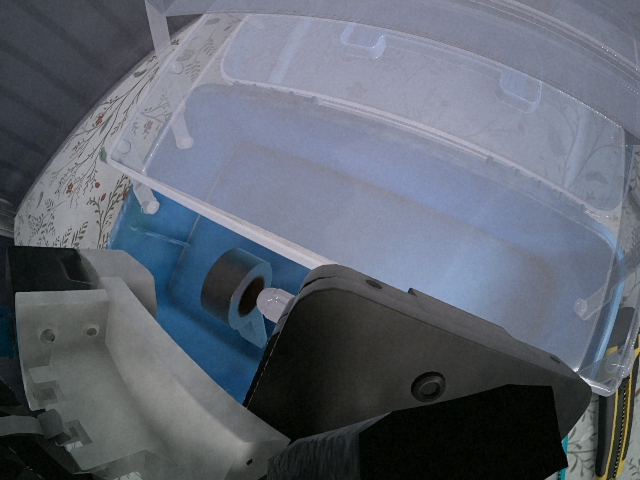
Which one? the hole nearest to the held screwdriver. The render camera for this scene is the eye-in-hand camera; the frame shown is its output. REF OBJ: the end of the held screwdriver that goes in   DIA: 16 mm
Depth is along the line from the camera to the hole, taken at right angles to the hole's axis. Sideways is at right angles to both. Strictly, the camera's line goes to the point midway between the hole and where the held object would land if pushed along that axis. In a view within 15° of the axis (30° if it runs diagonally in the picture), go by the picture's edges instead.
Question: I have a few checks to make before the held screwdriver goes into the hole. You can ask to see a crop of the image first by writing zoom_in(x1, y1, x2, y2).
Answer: zoom_in(220, 250, 320, 350)
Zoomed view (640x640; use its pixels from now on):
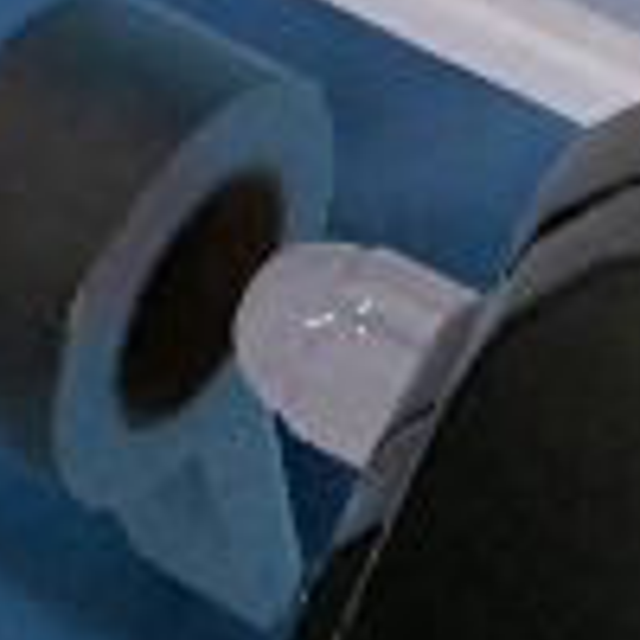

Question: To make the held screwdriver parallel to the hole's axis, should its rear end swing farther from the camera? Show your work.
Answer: If it were straight, the held screwdriver would be seen about 68° from end-on
It's seen about 78° from end-on
Its rear end leans 78 - 68 = 10° farther from the camera, so its leading end points closer to the camera
Answer: no

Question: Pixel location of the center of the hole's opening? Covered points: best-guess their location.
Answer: (203, 298)

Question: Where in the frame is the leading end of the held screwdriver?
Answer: (248, 293)

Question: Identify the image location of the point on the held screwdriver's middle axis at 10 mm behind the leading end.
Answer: (361, 350)

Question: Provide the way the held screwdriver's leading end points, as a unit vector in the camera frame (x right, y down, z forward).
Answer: [-0.90, -0.42, 0.11]

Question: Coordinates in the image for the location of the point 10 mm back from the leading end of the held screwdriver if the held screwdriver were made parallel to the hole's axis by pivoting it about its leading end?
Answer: (355, 350)

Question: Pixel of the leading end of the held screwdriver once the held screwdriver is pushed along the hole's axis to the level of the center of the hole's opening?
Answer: (230, 283)
